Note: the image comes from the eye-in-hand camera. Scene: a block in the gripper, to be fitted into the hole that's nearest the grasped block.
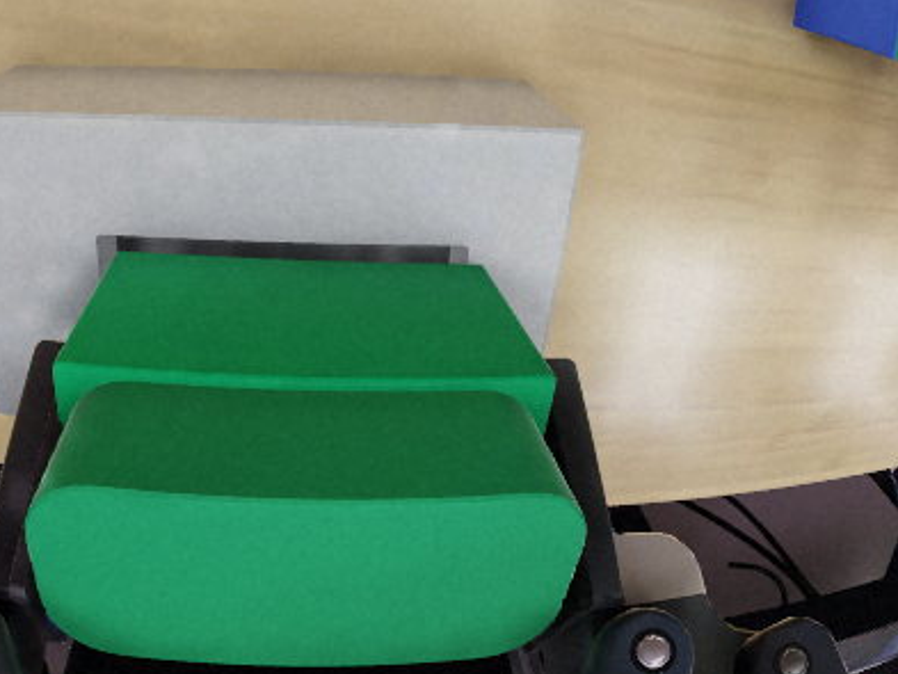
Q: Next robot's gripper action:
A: Tilt the block's rear end 5 degrees away from the viewer, pivoting on its leading end. Move the block 3.2 mm to the left. Then push it straight in.
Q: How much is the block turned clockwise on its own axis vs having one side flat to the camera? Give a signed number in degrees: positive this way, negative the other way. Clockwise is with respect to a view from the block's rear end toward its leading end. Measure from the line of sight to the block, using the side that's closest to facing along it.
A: +4
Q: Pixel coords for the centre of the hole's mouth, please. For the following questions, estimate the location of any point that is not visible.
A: [280, 325]
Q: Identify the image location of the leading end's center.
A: [297, 341]
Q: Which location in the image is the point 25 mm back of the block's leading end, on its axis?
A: [300, 423]
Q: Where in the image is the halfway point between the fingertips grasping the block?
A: [302, 375]
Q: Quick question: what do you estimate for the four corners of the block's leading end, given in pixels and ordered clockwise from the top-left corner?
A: [115, 249], [485, 263], [461, 414], [123, 404]
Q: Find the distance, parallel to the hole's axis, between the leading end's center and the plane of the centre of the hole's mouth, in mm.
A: 6.5 mm
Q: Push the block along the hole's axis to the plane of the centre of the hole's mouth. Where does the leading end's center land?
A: [297, 321]
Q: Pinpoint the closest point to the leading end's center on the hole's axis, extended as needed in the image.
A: [279, 345]
